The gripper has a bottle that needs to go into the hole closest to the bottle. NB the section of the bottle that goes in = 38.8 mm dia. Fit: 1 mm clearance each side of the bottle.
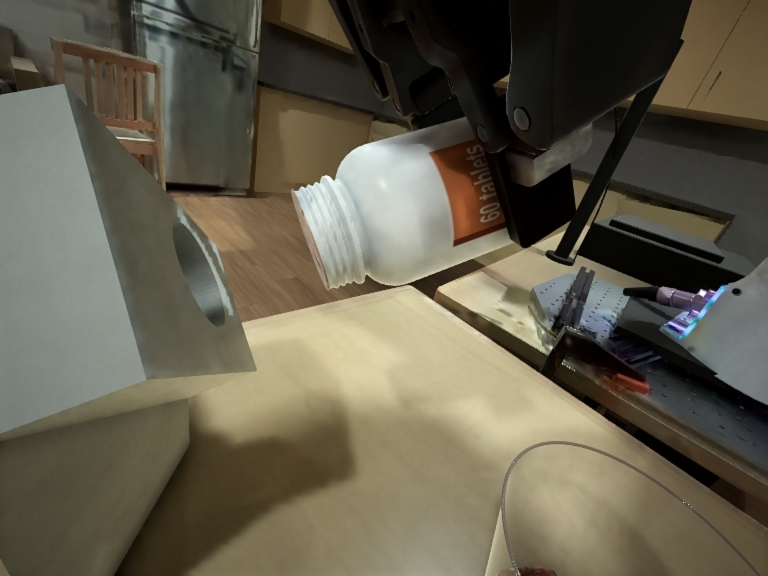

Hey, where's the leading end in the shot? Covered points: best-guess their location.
[309, 241]

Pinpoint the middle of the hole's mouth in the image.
[201, 275]

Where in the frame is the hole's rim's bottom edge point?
[222, 326]

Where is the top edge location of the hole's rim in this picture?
[178, 221]

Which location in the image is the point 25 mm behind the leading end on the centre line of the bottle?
[376, 220]

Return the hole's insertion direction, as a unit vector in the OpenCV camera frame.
[-0.91, 0.33, -0.23]

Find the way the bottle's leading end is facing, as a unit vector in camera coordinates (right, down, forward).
[-0.91, 0.35, -0.22]

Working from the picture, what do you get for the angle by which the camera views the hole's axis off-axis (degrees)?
77

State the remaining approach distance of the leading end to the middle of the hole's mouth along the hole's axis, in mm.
39.9 mm

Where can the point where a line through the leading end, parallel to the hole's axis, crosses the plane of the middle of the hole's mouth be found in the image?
[188, 279]

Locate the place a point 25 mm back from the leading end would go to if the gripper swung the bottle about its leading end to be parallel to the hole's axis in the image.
[376, 221]

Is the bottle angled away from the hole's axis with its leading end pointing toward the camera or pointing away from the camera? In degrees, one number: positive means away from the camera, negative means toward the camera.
1

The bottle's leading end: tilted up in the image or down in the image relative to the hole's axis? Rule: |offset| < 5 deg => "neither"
neither

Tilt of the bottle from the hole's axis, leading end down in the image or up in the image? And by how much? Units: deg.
1 deg down

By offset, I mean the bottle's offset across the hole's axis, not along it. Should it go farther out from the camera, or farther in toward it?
Farther out from the camera, 17.3 mm.
